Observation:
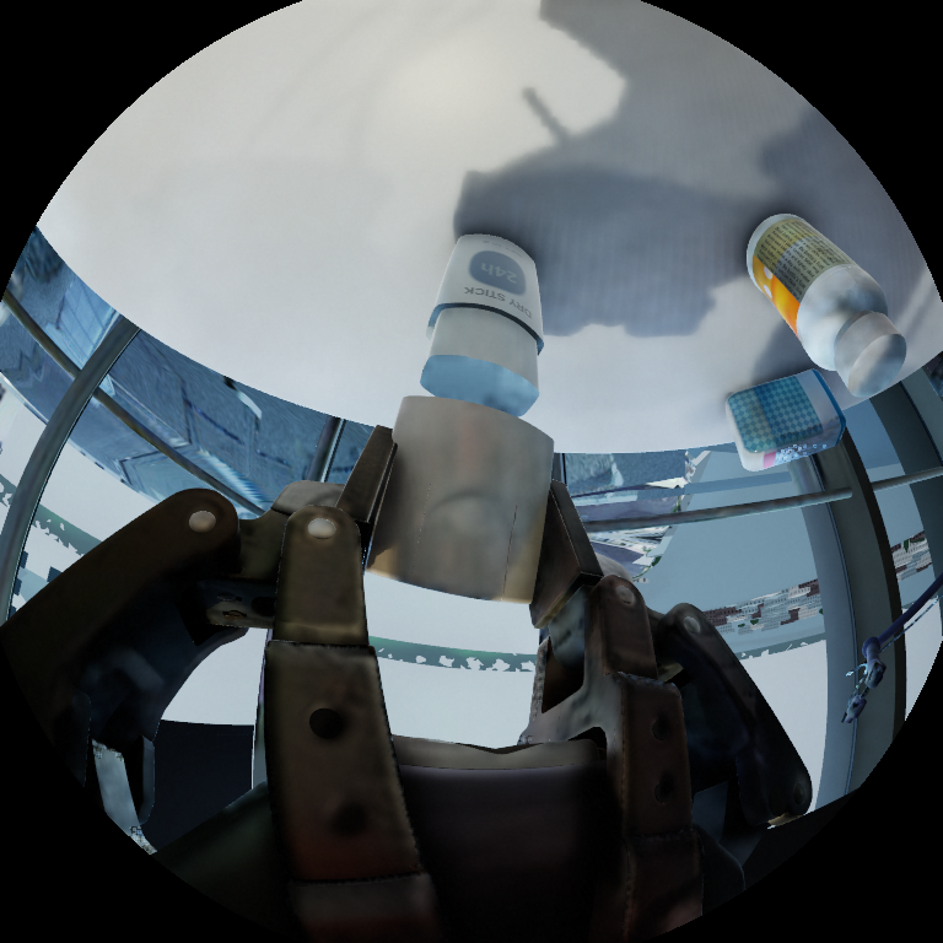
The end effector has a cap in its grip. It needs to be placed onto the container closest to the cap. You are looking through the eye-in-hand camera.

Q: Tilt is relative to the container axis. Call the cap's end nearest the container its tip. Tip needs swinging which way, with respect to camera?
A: Away from the camera.
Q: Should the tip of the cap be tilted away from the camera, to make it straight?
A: Yes
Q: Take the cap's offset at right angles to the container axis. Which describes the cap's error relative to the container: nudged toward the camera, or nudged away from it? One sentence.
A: It's nudged toward the camera.
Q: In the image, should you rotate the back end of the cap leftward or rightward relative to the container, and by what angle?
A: Rightward, 5°
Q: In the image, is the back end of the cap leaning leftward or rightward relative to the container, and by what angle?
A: Leftward, 5°
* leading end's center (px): (475, 429)
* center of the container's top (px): (479, 388)
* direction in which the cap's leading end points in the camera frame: [0.18, -0.93, 0.32]
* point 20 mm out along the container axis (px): (474, 436)
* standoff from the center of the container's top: 20.9 mm
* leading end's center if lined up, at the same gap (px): (473, 439)
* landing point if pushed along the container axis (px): (480, 378)
